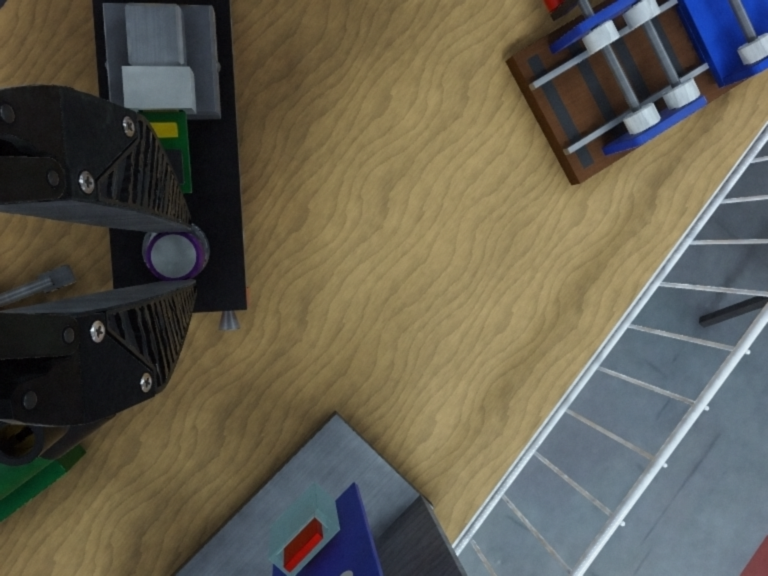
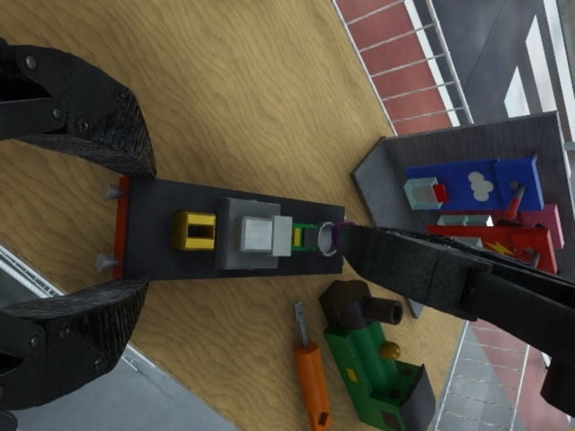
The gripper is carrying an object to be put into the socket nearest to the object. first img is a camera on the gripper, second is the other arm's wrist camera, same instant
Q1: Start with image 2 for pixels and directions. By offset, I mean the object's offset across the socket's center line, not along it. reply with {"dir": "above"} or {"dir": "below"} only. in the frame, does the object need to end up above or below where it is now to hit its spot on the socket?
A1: {"dir": "below"}
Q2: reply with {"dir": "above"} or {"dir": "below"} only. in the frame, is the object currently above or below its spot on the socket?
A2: {"dir": "above"}
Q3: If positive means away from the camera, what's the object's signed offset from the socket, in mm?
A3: +2.2 mm
